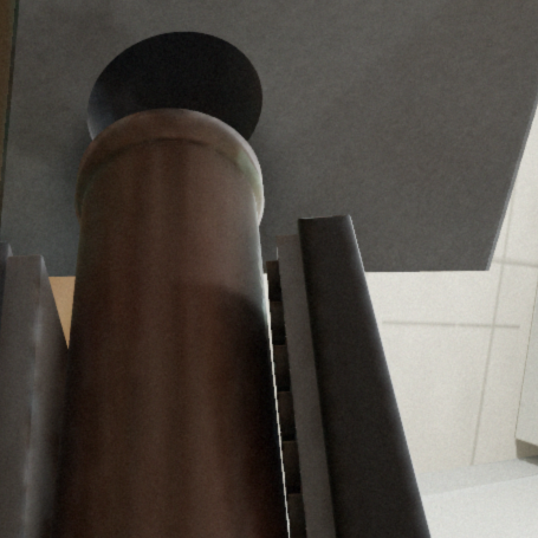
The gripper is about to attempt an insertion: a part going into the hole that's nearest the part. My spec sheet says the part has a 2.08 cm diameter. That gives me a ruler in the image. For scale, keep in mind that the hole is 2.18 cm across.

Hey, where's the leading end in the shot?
[169, 181]
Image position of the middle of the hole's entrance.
[175, 108]
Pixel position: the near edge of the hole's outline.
[154, 35]
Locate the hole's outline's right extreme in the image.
[260, 83]
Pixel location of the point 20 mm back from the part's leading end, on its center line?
[169, 309]
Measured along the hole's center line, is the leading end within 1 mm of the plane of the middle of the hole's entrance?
No
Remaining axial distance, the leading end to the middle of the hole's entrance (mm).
13 mm
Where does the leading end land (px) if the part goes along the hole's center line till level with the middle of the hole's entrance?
[150, 114]
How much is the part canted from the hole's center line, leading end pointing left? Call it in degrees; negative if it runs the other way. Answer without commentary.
-10
